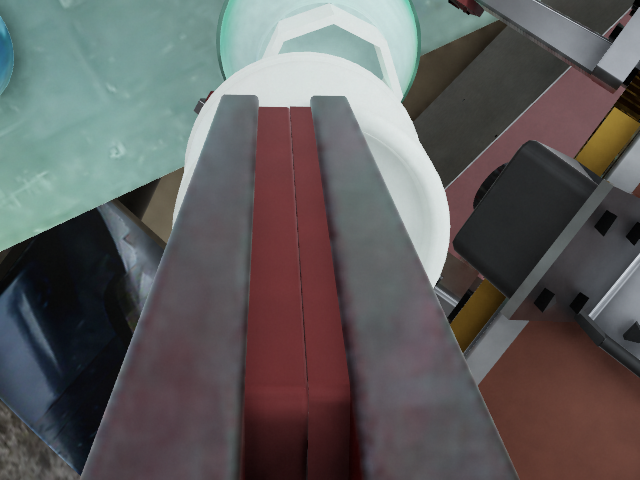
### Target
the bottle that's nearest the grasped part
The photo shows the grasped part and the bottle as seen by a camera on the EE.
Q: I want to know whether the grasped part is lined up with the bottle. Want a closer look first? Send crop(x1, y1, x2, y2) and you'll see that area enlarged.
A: crop(130, 0, 500, 370)
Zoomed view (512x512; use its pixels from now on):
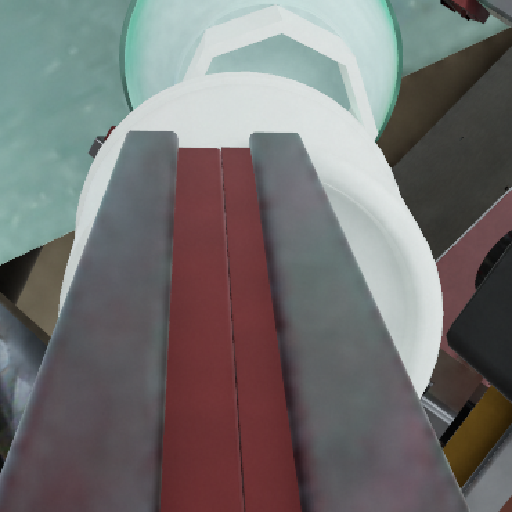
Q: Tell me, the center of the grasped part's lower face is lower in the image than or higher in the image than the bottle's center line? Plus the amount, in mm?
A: 3.1 mm lower
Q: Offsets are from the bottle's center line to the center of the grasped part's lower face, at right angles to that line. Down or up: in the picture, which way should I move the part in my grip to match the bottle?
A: up
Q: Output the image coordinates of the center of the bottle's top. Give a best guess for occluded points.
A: (275, 127)
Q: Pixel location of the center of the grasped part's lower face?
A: (239, 230)
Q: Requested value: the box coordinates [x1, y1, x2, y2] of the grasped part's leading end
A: [79, 69, 396, 375]
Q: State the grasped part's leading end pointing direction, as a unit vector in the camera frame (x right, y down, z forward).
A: [-0.06, -0.38, 0.92]
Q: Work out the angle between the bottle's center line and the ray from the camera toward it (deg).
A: 13
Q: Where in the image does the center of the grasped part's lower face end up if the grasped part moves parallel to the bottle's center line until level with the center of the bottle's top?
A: (235, 152)
